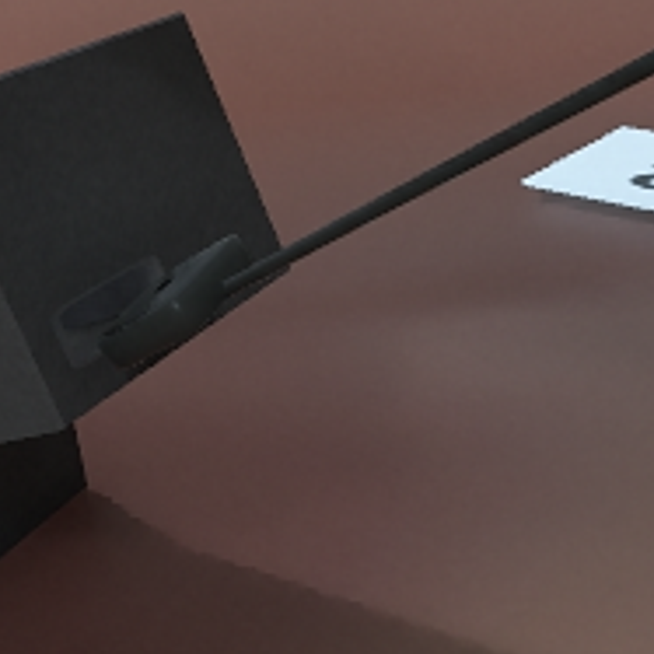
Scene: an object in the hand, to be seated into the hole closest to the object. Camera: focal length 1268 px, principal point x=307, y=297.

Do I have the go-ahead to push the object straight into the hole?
Not yet. Swing the object's rear end 9° down in the image and 5° away from the camera, pivoting on its leading end. Turn it 10° clockwise, as seen from its rear end. Move the object 2 mm up in the image. Then guide it straight in.
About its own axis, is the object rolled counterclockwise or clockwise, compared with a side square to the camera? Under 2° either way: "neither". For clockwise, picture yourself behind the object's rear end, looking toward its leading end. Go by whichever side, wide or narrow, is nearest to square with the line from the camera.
counterclockwise
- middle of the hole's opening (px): x=116, y=309
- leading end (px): x=135, y=325
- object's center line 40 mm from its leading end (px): x=519, y=117
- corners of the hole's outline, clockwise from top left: x=56, y=313, x=150, y=258, x=171, y=306, x=80, y=365
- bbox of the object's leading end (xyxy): [84, 274, 181, 379]
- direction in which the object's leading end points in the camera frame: [-0.67, 0.33, 0.66]
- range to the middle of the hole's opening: 10.5 cm
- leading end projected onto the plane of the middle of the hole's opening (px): x=122, y=328
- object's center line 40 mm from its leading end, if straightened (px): x=579, y=209
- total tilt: 10°
